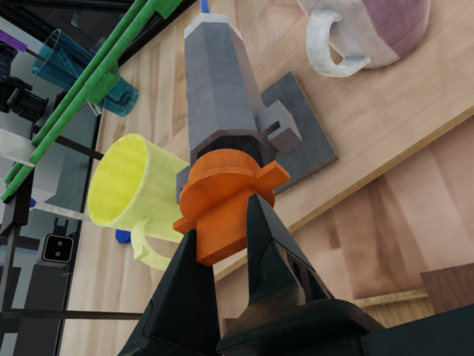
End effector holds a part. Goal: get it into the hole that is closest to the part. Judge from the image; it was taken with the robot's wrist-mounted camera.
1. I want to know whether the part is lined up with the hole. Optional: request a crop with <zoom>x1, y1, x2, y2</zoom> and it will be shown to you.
<zoom>140, 90, 320, 270</zoom>
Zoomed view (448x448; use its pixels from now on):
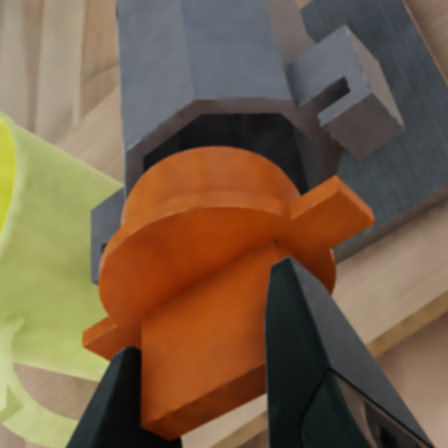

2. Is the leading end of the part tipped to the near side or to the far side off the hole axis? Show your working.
If it were straight, the part would be seen about 48° from end-on
It's seen about 45° from end-on
Its rear end leans 48 - 45 = 3° to the near side, so its leading end points to the far side
Answer: Far side

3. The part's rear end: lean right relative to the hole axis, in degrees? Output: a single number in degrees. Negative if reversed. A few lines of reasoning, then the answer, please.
Leading end at (212, 209)
30 mm back along its center line: (221, 323)
If it were straight, that would be at (230, 326)
The difference has a component of 8.4 px left
At about 5.34 px/mm, that's 8.4 / 5.34 = 1.6 mm
Its rear end leans asin(1.6 / 30) = 3° that way, so its leading end points right
Answer: -3

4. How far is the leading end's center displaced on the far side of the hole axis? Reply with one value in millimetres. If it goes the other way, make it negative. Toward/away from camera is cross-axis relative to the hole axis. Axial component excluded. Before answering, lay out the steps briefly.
Leading end at (212, 209), hole at (233, 182)
Gap along the axis ≈ 9.7 mm
Pushed straight in, it lands at (208, 177)
Its miss has a component of 9.1 px to the near side
Scale that way ≈ 3.15 px/mm
Offset = 9.1 / 3.15 = 2.9 mm
Answer: -2.9

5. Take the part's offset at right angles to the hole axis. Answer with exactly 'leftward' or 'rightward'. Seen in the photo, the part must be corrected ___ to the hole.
rightward

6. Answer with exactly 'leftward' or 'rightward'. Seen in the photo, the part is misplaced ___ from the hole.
leftward
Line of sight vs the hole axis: 46 degrees
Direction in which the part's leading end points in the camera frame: [-0.08, -0.72, 0.69]
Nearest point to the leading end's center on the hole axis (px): (238, 214)
